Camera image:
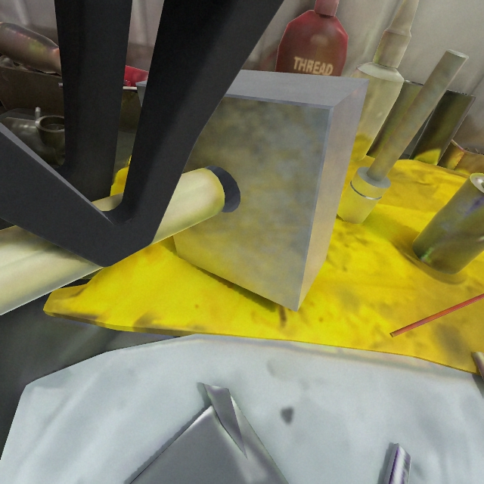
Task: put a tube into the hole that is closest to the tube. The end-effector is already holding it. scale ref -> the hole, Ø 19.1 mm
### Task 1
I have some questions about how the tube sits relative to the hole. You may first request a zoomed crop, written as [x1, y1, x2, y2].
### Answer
[170, 120, 270, 220]
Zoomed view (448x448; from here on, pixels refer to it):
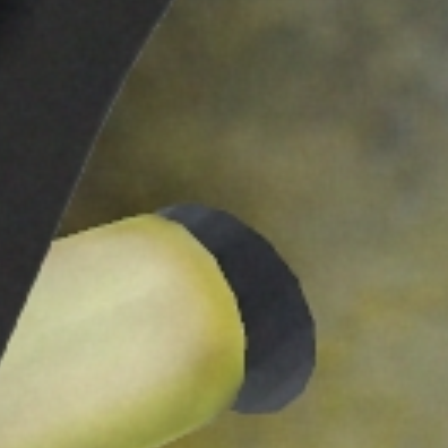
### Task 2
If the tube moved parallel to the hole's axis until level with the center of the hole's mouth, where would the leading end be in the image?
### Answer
(207, 297)
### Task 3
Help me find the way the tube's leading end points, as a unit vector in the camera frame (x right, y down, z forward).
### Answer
[0.68, -0.41, 0.61]
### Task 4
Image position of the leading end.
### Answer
(177, 319)
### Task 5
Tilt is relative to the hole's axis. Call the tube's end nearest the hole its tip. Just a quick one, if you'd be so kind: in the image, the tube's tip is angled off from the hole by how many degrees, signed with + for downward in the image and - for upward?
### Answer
+12°
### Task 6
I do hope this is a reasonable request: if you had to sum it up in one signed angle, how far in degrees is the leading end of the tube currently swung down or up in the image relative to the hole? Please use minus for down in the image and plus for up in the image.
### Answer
-12°
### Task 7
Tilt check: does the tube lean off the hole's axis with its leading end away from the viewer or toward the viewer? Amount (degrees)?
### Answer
Toward, 4°
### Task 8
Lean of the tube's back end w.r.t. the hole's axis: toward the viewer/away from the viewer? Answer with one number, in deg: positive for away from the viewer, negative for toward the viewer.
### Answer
+4
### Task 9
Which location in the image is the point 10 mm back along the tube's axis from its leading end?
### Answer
(78, 357)
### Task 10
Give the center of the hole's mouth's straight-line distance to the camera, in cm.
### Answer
10.4 cm
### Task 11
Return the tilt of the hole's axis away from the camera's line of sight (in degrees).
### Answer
47°
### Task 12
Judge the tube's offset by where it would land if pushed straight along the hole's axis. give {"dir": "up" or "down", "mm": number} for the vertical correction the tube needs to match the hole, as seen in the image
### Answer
{"dir": "down", "mm": 2}
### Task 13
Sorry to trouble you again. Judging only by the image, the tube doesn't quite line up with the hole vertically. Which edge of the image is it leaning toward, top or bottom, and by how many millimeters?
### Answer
Top, 2 mm
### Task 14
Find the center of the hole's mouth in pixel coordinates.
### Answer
(219, 314)
